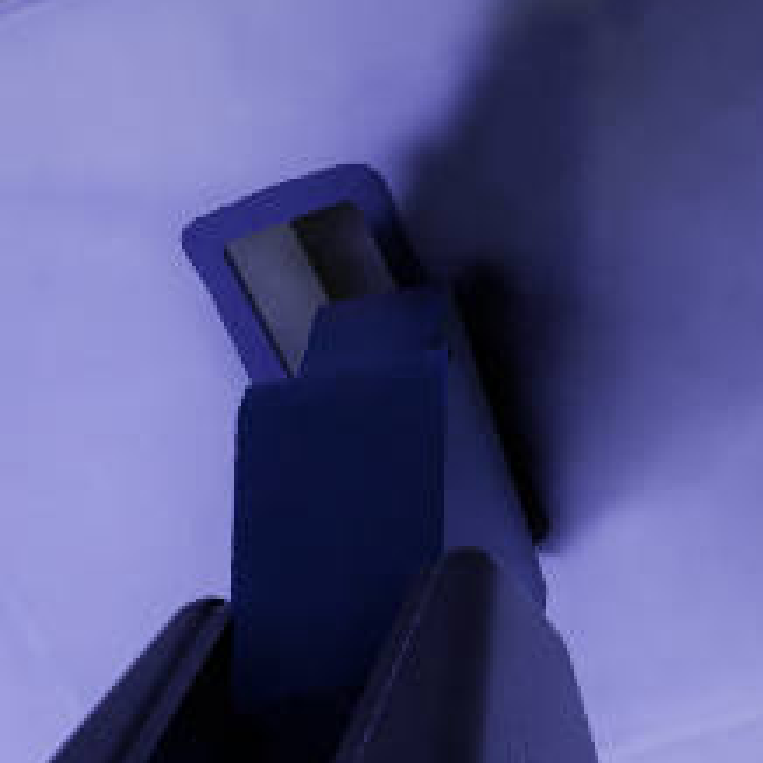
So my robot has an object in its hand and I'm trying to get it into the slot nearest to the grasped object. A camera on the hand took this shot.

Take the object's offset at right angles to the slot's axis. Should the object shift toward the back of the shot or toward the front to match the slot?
Toward the front

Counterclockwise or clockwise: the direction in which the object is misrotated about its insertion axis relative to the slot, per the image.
clockwise

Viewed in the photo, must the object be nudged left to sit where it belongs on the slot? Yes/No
Yes
